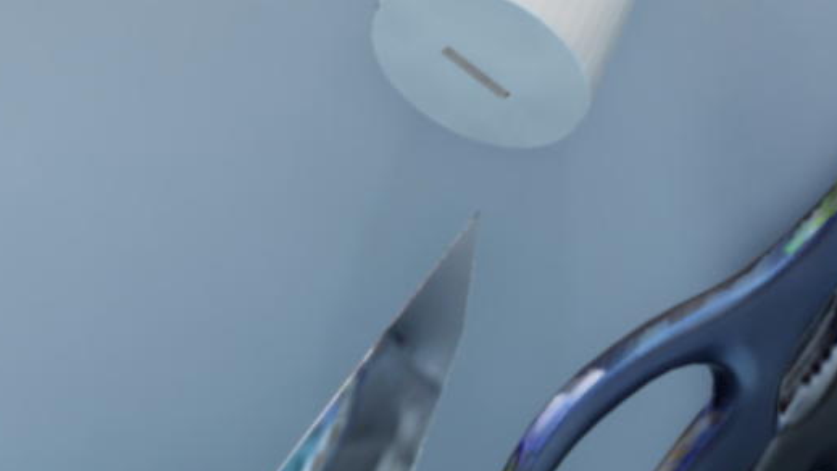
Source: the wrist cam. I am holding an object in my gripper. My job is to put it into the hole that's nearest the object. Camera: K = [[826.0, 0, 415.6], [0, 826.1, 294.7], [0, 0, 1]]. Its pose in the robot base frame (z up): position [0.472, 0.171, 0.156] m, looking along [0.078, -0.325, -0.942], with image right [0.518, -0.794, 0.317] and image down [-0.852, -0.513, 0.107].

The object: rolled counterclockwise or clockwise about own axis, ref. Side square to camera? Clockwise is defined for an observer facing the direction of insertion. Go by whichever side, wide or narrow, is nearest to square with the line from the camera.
clockwise

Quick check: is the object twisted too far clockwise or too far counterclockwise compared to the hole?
counterclockwise

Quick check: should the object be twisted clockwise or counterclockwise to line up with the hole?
clockwise

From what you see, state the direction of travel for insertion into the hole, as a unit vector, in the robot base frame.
[0.96, 0.00, -0.29]

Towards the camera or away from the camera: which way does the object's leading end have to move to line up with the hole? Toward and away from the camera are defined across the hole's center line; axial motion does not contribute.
towards

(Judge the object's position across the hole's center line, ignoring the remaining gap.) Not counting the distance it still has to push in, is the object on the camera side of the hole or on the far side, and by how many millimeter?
On the far side, 5.3 mm.

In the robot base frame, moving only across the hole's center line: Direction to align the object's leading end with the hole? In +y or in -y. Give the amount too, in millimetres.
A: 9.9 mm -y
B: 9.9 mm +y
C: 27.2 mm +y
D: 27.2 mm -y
B

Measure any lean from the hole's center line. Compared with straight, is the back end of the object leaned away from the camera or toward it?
Away from the camera

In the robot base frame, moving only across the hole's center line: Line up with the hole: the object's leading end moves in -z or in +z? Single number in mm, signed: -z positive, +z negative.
-2.1

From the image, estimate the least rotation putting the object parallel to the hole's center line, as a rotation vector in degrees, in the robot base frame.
[-1, 4, -2]

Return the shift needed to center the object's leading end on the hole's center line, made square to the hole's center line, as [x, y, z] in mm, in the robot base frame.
[0.6, 9.9, 2.1]
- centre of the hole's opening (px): (475, 73)
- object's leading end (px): (479, 210)
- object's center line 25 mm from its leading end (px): (407, 373)
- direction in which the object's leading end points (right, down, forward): [0.40, -0.87, 0.28]

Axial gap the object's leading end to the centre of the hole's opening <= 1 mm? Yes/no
no
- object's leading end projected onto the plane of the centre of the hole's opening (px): (520, 120)
